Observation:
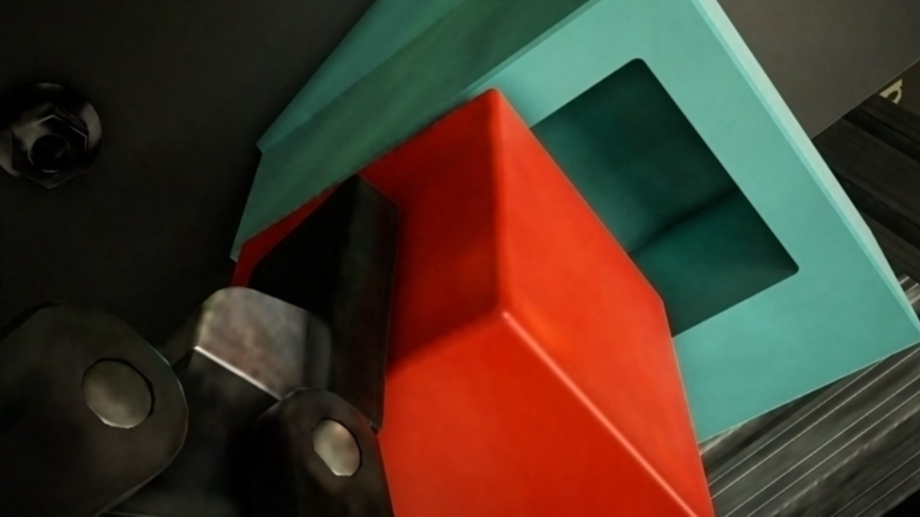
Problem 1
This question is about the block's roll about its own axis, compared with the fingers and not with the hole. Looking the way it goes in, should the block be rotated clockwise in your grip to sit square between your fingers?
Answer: No
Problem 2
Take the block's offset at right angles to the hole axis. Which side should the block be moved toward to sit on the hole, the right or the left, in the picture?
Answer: right
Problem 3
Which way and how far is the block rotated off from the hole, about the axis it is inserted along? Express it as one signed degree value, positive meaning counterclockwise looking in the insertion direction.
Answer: -3°
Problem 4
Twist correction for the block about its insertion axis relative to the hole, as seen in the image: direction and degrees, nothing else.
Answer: counterclockwise 3°
